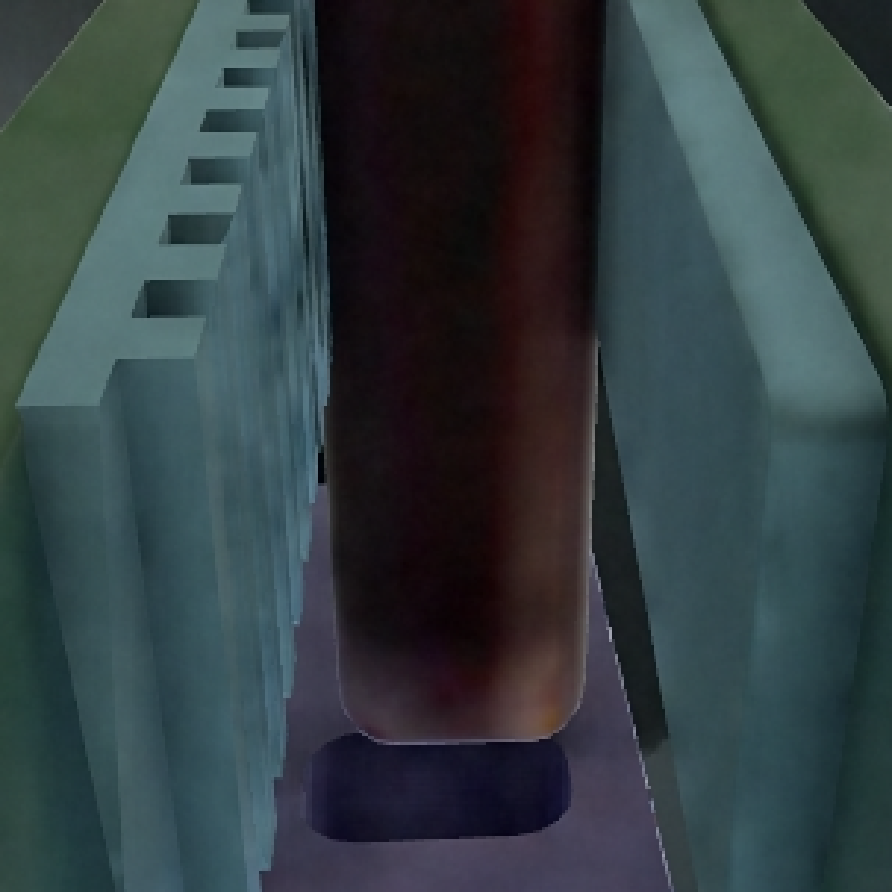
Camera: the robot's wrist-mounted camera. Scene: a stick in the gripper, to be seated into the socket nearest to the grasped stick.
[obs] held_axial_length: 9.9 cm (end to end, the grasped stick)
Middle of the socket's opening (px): [436, 780]
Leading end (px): [463, 706]
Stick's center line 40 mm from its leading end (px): [459, 166]
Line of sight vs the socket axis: 57 degrees
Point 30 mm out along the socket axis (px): [431, 326]
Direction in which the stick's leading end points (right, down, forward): [-0.01, 0.91, 0.41]
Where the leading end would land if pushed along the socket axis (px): [463, 734]

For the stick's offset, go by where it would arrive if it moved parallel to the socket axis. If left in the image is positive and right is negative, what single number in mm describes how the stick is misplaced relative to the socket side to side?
-1.8 mm

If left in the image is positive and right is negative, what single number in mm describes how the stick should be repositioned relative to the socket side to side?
+1.8 mm

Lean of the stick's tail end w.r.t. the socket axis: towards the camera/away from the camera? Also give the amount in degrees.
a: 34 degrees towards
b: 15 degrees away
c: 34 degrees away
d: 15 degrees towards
d

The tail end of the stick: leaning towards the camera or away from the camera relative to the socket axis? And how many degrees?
Towards, 15 degrees

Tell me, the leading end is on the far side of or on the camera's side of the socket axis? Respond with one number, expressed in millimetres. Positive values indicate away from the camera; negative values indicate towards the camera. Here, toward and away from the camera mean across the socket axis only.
5.1
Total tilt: 15 degrees
